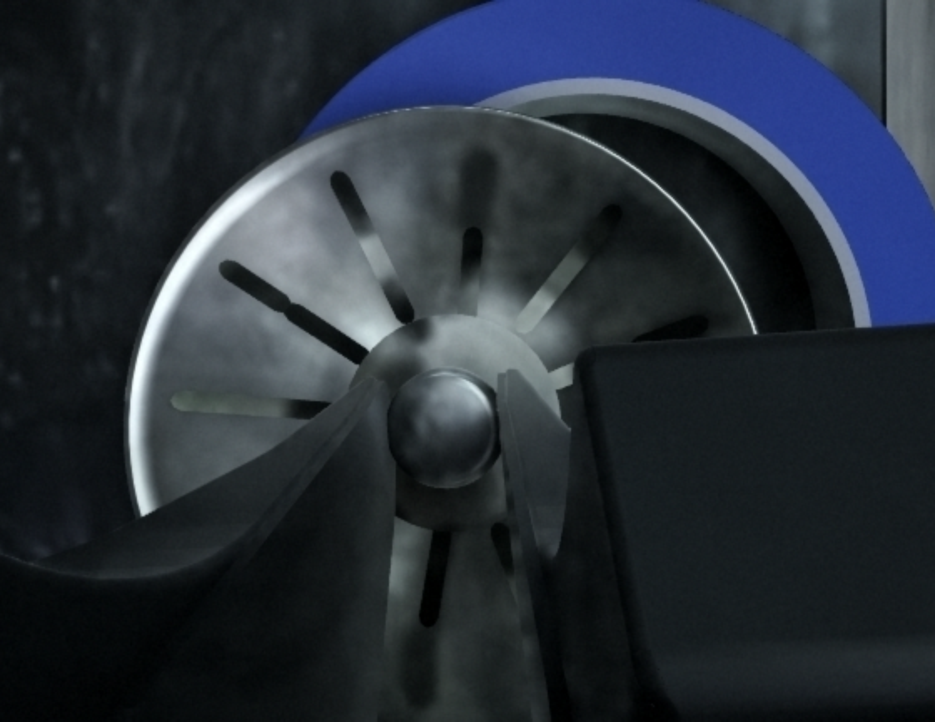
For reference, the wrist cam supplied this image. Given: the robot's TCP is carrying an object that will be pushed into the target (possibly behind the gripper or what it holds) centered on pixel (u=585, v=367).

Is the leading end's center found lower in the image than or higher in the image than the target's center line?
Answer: Lower
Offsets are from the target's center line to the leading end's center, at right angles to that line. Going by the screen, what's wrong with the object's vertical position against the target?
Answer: It's low
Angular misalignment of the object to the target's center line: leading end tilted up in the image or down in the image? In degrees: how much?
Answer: Down, 4°
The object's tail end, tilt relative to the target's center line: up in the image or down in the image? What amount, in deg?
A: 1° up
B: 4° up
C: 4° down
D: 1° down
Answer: B
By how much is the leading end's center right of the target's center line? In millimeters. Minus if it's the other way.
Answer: -19.0
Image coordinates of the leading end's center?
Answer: (451, 420)
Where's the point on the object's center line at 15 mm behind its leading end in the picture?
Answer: (445, 432)
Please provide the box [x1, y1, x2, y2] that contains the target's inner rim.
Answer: [322, 97, 858, 627]
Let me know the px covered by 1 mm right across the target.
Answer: 7.0
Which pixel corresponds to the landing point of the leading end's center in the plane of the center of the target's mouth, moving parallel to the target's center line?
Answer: (454, 414)
